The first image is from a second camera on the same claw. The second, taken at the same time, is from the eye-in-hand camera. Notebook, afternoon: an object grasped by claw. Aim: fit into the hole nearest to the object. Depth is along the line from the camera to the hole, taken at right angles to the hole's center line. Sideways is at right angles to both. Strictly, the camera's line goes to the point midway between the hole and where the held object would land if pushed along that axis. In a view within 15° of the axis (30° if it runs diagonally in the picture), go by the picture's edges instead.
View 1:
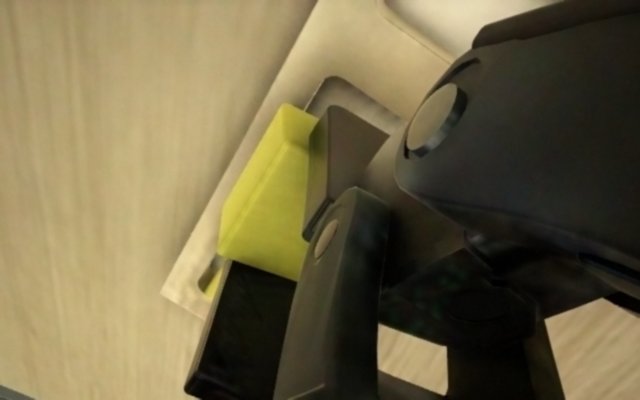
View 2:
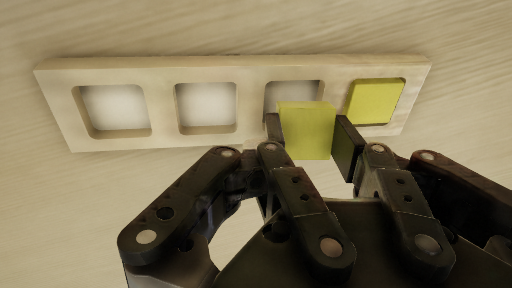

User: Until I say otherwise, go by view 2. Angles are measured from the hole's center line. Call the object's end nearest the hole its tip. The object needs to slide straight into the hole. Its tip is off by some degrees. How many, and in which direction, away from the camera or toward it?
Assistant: 19 degrees, away from the camera.

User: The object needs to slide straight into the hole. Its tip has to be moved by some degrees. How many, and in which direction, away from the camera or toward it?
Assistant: 19 degrees, toward the camera.
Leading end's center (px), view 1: [310, 183]
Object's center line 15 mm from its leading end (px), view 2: [305, 134]
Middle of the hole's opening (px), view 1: [353, 170]
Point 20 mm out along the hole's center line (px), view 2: [300, 127]
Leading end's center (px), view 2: [300, 125]
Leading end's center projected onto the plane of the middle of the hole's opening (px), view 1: [319, 165]

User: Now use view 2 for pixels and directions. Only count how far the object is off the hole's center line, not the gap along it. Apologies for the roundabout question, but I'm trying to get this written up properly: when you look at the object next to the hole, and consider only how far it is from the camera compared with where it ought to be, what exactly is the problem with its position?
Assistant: It's too far from the camera

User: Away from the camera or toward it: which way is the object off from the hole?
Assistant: away
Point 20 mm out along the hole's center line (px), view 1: [336, 216]
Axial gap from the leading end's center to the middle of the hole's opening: 8.9 mm
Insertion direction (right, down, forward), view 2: [-0.14, -0.65, 0.75]
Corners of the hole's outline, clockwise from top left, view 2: [265, 81], [326, 79], [315, 129], [261, 132]
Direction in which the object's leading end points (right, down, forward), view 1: [-0.09, -0.60, 0.80]
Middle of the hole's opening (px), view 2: [292, 107]
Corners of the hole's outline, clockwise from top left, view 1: [328, 68], [461, 159], [372, 253], [259, 180]
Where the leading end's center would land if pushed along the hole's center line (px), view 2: [296, 117]
